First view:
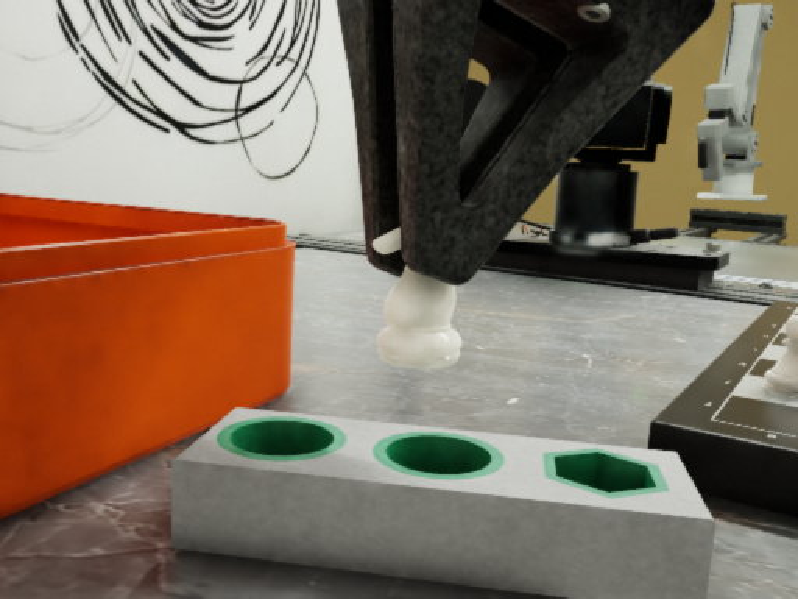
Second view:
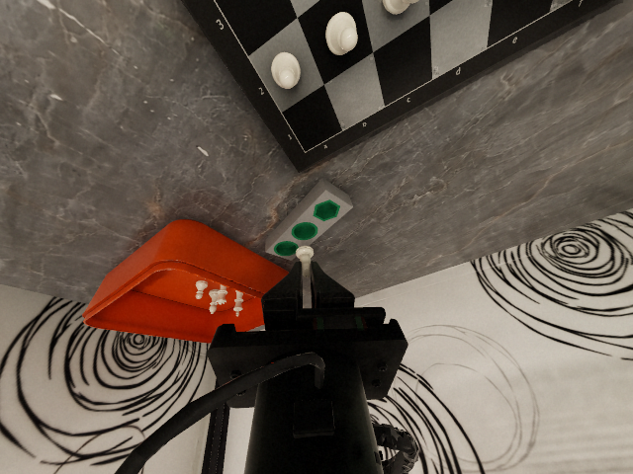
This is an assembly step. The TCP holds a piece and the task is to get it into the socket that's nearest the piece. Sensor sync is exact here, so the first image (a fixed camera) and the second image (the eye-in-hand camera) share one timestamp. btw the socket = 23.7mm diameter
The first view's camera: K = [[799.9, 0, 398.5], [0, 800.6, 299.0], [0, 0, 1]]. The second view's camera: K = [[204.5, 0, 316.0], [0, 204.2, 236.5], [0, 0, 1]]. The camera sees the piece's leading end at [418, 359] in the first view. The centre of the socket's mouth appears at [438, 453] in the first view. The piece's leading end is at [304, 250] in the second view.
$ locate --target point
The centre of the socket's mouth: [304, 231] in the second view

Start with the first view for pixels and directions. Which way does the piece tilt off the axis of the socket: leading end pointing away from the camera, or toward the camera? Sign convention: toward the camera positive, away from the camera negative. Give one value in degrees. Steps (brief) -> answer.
Leading end at [418, 359]
10 mm back along its center line: [420, 314]
If it were straight, that would be at [421, 314]
The difference has a component of 0.1 px away from the camera
At about 0.87 px/mm, that's 0.1 / 0.87 = 0.1 mm
Its back end leans asin(0.1 / 10) = 1° that way, so its leading end points toward the camera
Answer: 1

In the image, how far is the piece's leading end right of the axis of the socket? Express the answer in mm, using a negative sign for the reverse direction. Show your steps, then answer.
Leading end at [418, 359], socket at [438, 453]
Gap along the axis ≈ 21.5 mm
Pushed straight in, it lands at [412, 453]
Its miss has a component of 25.5 px left
Scale that way ≈ 4.49 px/mm
Offset = 25.5 / 4.49 = 5.7 mm
Answer: -5.7

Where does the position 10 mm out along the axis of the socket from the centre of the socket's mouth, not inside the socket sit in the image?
[441, 410]

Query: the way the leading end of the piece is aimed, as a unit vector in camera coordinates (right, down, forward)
[-0.03, 0.99, 0.16]

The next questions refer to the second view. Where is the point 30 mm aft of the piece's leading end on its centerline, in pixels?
[306, 275]

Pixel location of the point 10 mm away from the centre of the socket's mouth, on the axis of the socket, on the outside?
[305, 238]

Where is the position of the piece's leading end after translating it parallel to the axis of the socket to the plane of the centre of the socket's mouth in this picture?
[302, 234]
